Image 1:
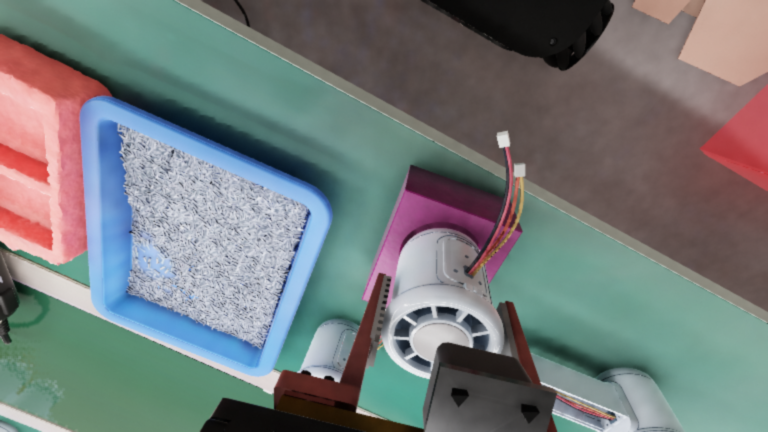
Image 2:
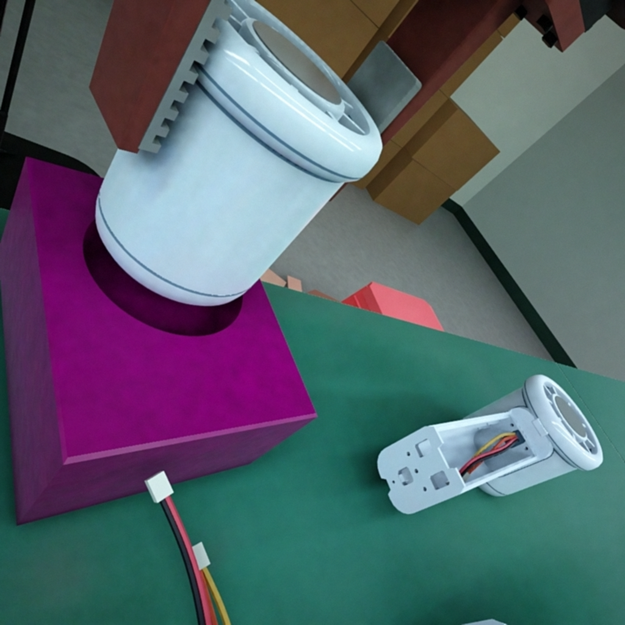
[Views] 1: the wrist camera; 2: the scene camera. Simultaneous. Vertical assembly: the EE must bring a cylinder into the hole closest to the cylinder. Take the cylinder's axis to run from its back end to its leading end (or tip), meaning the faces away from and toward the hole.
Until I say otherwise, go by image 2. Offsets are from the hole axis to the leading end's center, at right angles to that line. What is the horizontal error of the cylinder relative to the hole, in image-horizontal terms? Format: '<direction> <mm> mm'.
left 2.1 mm
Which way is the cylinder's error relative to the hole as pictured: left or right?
Left
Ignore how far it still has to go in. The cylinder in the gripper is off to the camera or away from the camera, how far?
Away from the camera, 1.8 mm.
